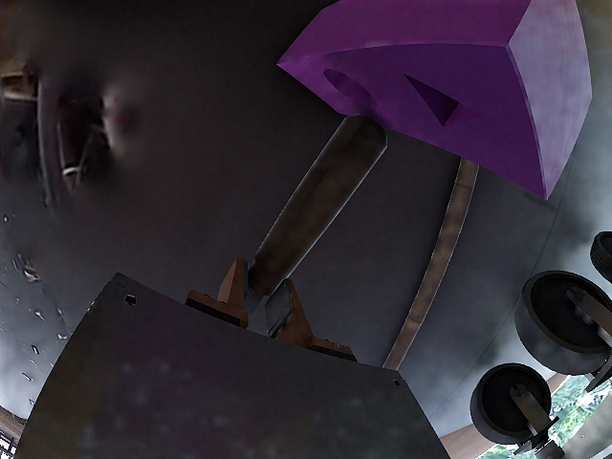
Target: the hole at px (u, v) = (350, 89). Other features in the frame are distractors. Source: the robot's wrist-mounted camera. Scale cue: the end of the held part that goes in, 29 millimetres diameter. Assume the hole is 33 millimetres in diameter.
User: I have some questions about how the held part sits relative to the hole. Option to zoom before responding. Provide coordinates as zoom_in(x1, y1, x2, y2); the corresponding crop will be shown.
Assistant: zoom_in(190, 0, 470, 280)
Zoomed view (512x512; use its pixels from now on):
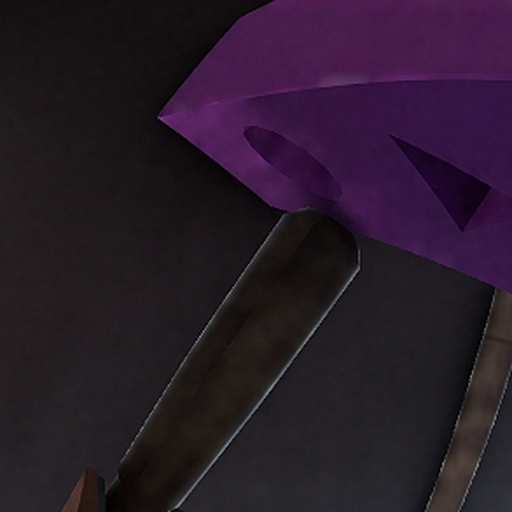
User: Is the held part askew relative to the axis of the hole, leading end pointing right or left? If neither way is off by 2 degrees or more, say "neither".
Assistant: neither
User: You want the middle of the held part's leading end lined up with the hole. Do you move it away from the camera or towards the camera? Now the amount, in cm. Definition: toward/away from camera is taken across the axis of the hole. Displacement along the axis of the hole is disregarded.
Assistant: 1.94 cm towards
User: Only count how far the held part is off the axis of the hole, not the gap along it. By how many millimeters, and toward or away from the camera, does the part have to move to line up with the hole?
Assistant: 19.4 mm toward the camera.
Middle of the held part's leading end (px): (332, 226)
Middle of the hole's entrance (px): (292, 163)
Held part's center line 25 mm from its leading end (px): (286, 290)
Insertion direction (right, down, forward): [0.58, -0.78, -0.24]
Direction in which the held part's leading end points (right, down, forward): [0.56, -0.79, -0.24]
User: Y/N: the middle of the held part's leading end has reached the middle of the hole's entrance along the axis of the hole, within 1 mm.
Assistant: No
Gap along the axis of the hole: 0.37 cm
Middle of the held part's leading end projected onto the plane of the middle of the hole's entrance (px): (338, 217)
